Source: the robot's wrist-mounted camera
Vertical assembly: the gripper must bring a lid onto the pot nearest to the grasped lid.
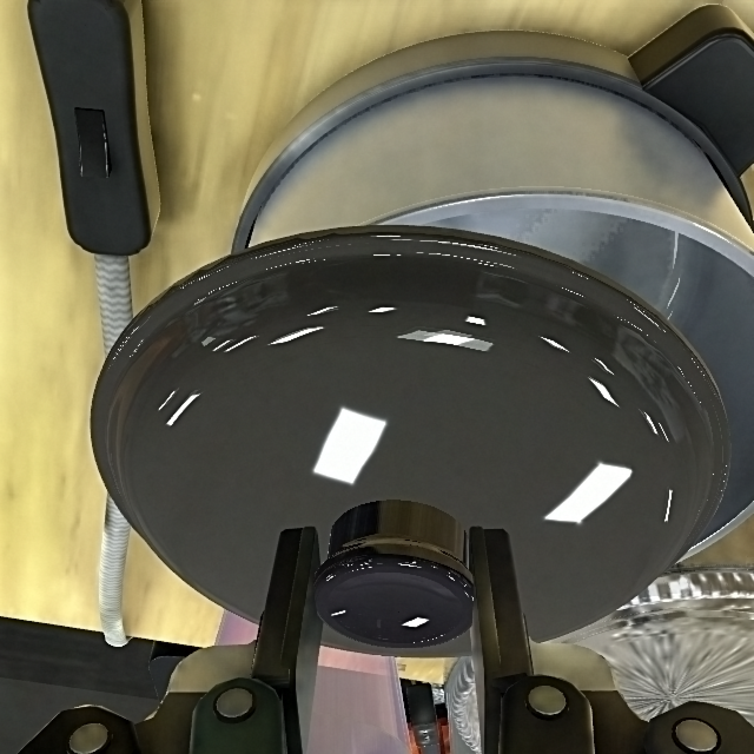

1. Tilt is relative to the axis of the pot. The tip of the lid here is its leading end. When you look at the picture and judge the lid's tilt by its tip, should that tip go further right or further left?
The tip should go further left.

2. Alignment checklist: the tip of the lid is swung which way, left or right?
right

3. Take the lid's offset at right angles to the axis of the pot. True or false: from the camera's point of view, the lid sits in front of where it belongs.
True
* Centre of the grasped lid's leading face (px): (403, 480)
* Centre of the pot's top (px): (504, 450)
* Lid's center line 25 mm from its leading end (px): (395, 592)
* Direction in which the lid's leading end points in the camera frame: [0.07, -0.71, 0.70]
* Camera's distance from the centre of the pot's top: 18.4 cm
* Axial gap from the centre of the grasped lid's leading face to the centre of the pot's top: 9.9 mm
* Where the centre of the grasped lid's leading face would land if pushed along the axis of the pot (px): (402, 442)
